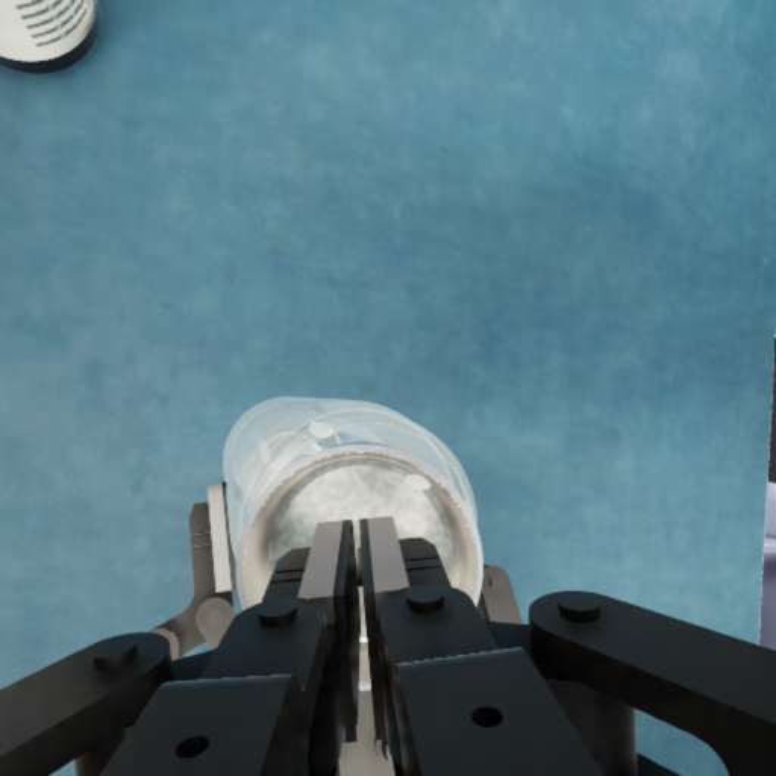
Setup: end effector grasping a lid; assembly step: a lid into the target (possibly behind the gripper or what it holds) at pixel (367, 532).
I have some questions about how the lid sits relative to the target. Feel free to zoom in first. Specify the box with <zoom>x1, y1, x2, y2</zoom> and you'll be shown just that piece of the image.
<zoom>110, 320, 560, 770</zoom>
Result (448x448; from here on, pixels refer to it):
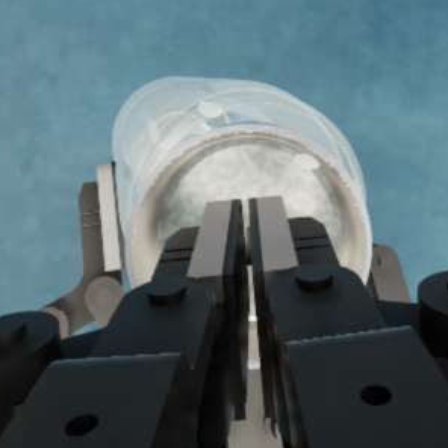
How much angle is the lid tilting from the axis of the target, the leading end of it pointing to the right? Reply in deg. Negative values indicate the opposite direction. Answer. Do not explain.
+14
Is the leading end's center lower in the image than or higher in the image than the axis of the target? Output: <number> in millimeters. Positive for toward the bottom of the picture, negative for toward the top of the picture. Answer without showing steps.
-0.6
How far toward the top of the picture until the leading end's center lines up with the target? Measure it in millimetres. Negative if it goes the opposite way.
-0.6
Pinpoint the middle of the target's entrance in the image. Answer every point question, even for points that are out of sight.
(256, 212)
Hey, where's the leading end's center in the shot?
(250, 218)
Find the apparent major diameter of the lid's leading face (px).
197 px
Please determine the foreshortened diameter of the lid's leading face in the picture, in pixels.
193 px
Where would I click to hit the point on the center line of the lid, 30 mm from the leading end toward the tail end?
(249, 261)
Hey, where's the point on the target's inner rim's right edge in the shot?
(354, 205)
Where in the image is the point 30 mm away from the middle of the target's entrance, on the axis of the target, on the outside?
(292, 245)
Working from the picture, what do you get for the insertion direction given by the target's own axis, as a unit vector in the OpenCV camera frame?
[-0.28, 0.00, 0.96]
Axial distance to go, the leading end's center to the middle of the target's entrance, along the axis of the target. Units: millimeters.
8.2 mm
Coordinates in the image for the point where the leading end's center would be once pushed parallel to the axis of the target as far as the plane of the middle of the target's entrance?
(242, 210)
